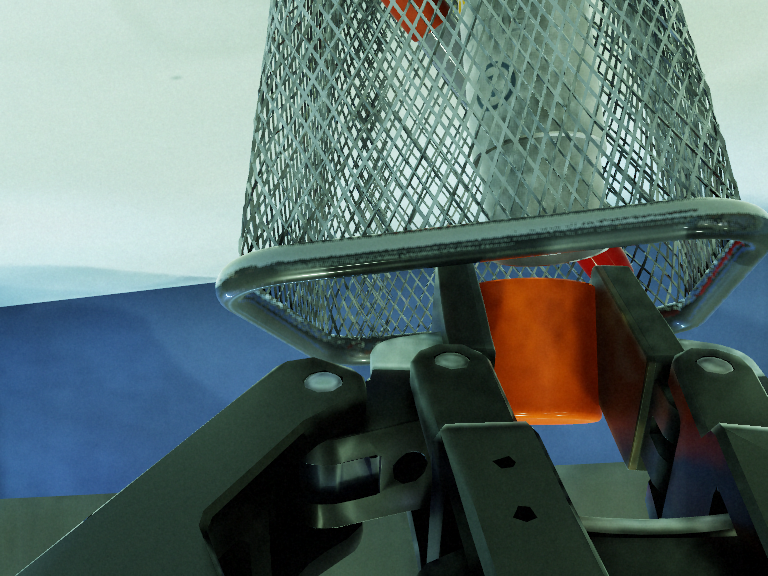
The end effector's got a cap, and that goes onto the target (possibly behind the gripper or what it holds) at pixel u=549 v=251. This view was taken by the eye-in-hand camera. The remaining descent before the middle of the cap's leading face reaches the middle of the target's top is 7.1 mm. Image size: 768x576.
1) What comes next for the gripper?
Tilt the cap's back end 5° to the right, pivoting on its leading end. Move the cap 5 mm to the right and 2 mm nearer to the camera. Then slide it straight on.
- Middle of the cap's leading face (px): (527, 291)
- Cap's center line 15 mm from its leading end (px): (529, 368)
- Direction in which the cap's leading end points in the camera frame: [0.01, -0.98, 0.20]
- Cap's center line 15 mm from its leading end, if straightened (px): (535, 367)
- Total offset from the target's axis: 5 mm
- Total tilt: 5°
